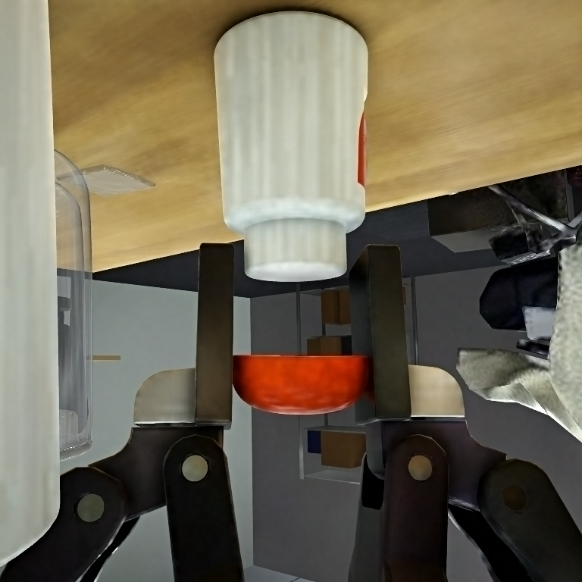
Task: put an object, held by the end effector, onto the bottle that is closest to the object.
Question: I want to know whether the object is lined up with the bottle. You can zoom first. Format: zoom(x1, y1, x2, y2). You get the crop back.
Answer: zoom(150, 180, 400, 430)
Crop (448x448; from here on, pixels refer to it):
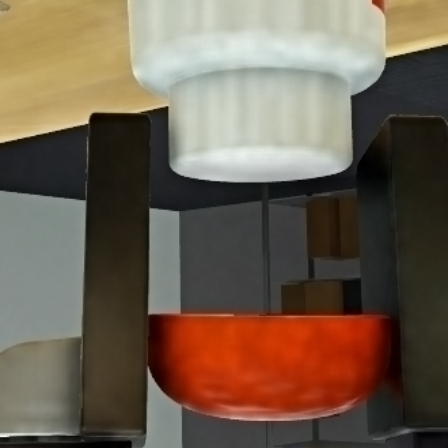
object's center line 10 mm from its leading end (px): [267, 399]
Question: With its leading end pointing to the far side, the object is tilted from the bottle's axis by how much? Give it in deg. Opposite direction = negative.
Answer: -2
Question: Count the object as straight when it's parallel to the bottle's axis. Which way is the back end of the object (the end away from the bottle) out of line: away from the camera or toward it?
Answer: Away from the camera
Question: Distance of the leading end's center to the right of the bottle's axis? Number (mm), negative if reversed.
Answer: 0.4
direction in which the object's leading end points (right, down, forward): [0.00, -0.99, 0.10]
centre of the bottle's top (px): [261, 169]
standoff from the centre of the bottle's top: 17.2 mm
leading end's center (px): [268, 314]
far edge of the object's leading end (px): [268, 313]
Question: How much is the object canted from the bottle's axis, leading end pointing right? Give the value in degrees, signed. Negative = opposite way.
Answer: 2
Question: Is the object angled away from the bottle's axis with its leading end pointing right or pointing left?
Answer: right
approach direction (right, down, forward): [-0.02, -0.99, 0.13]
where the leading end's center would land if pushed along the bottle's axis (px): [264, 173]
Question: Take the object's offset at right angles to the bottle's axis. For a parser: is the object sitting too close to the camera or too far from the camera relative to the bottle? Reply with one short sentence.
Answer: It is too far from the camera.
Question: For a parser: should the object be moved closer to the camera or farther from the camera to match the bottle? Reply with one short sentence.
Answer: It should be moved closer to the camera.
